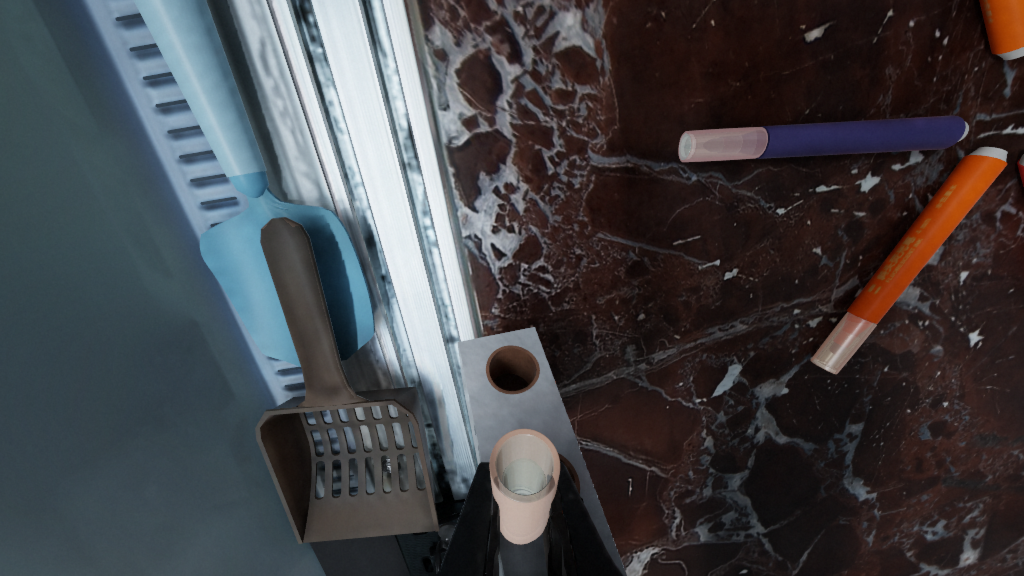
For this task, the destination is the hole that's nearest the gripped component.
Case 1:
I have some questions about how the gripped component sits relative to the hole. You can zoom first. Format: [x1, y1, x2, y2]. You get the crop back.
[420, 376, 620, 576]
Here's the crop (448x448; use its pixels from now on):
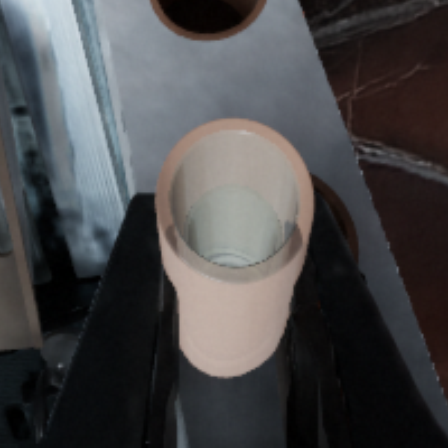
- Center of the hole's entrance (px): [283, 241]
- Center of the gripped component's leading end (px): [228, 307]
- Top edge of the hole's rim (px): [279, 171]
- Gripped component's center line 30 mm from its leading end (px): [233, 217]
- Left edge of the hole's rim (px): [217, 241]
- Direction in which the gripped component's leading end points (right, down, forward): [0.01, 0.72, 0.69]
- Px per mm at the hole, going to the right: 7.2
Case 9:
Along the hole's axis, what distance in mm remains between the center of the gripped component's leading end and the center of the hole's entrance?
Can't tell exactly when looking along the axis: about 1 to 14 mm. A look from the side would help.
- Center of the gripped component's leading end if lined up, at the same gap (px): [292, 224]
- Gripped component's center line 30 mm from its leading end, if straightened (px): [250, 250]
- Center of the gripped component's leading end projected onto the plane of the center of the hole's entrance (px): [223, 319]
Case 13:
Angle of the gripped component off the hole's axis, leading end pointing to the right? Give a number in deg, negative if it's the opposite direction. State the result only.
3
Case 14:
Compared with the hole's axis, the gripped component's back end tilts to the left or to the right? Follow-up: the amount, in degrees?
Left, 3°
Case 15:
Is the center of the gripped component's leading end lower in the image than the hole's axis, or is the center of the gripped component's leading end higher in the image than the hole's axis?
Lower
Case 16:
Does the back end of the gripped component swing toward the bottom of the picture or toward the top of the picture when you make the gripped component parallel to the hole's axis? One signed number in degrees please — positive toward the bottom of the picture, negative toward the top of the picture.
5
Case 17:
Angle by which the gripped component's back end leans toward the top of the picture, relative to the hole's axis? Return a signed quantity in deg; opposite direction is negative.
5
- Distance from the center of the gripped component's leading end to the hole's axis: 12.4 mm
